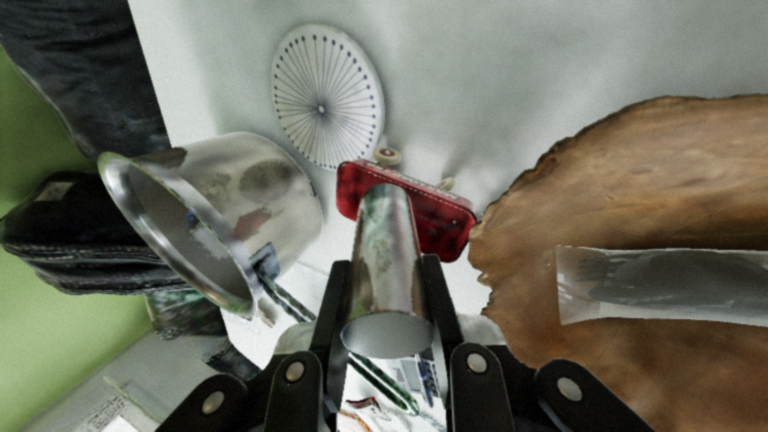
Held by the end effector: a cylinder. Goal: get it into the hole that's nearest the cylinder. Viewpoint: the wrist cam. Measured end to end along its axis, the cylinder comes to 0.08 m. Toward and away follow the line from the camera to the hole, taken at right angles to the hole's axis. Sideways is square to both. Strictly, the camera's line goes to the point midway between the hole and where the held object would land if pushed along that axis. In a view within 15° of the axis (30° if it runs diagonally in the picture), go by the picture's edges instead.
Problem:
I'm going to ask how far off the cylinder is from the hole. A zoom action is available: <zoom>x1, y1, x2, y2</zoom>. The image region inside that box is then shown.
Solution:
<zoom>160, 22, 570, 432</zoom>
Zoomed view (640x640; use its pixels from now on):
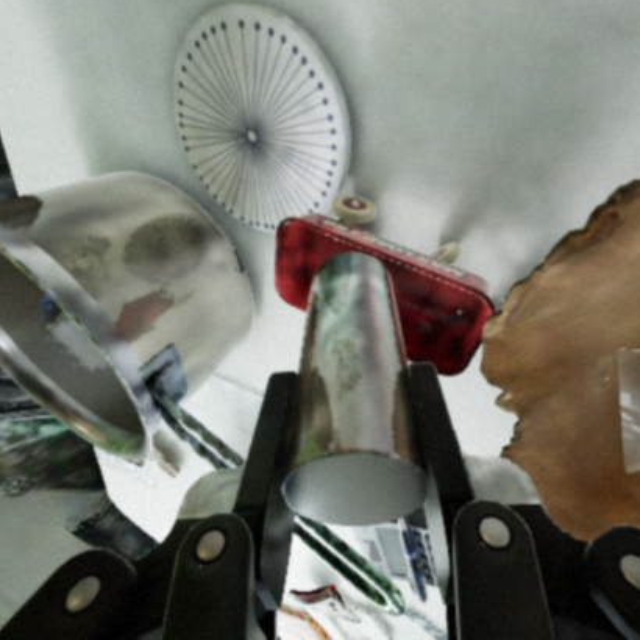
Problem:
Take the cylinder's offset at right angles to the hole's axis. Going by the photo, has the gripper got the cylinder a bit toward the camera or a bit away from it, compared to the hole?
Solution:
A bit toward the camera, 8.7 mm.
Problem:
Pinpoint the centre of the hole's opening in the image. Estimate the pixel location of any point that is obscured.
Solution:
(368, 299)
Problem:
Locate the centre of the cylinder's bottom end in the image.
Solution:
(351, 287)
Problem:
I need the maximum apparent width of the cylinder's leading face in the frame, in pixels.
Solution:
82 px
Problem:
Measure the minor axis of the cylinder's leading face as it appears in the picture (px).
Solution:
68 px
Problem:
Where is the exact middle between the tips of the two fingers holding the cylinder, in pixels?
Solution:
(353, 388)
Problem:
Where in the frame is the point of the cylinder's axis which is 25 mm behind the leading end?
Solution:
(352, 328)
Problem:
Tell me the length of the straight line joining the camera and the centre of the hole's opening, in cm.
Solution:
15.7 cm
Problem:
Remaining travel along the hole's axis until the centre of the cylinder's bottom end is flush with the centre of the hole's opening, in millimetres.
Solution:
11.3 mm
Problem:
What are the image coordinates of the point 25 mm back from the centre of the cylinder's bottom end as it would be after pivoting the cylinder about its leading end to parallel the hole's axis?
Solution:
(320, 323)
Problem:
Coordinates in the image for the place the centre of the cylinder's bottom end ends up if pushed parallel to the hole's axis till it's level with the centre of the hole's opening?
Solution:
(363, 274)
